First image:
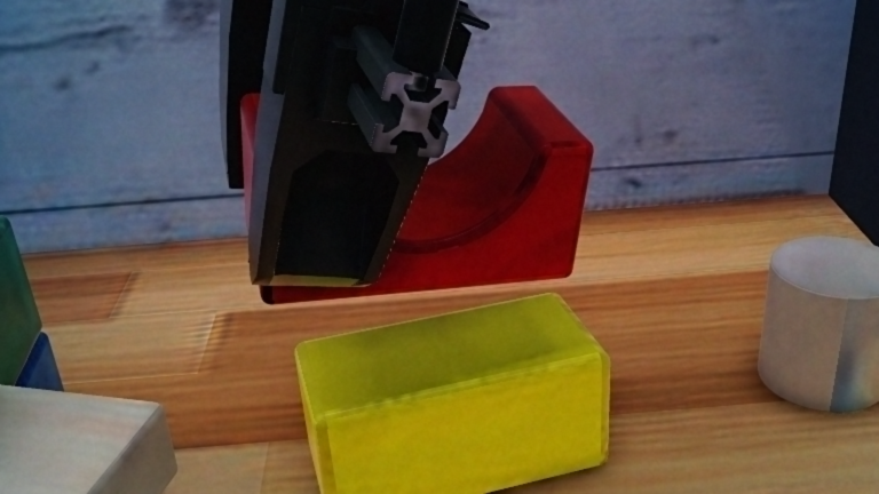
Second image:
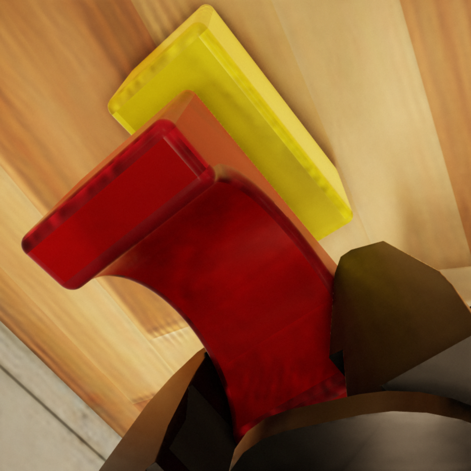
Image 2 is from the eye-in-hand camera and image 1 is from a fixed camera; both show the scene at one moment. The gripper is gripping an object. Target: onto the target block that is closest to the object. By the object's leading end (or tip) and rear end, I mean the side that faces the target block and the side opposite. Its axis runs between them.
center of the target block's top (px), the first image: [447, 347]
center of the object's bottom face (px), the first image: [406, 253]
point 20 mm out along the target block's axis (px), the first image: [441, 261]
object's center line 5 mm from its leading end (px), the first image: [407, 231]
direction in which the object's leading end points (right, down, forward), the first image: [-0.08, 0.86, 0.51]
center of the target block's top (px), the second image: [237, 168]
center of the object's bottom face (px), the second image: [231, 245]
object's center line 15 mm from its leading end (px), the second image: [228, 282]
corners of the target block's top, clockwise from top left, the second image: [102, 108], [197, 21], [356, 221], [266, 275]
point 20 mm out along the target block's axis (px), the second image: [234, 212]
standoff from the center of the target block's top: 20.1 mm
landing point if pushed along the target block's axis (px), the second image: [234, 198]
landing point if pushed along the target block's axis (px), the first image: [413, 338]

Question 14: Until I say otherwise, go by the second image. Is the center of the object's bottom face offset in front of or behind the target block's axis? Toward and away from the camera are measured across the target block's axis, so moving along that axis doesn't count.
behind

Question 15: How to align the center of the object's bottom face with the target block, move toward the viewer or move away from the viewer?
toward

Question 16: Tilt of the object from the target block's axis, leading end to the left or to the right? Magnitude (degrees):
0.8° right

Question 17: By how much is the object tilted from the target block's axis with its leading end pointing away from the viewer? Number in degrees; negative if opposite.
8.7

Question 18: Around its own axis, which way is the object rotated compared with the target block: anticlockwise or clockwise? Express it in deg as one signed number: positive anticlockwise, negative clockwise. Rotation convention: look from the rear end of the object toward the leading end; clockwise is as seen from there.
0.4
